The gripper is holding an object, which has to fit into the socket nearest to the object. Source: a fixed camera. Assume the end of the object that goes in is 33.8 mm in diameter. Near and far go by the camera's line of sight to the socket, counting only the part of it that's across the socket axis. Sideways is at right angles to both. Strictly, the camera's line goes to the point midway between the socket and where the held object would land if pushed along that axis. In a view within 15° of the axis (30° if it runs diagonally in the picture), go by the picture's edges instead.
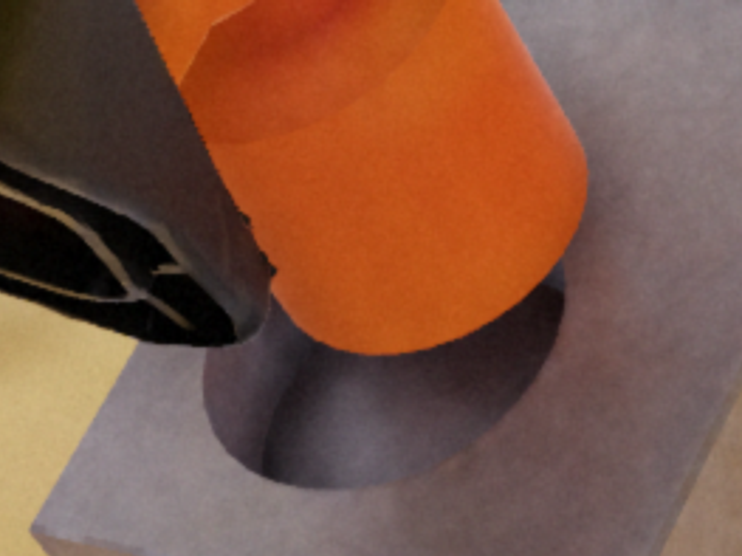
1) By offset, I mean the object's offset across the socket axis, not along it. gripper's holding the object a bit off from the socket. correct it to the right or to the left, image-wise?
to the left
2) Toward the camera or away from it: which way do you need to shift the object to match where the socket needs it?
Toward
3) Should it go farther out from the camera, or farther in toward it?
Farther in toward the camera, 9.9 mm.
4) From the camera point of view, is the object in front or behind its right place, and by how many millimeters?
Behind, 9.9 mm
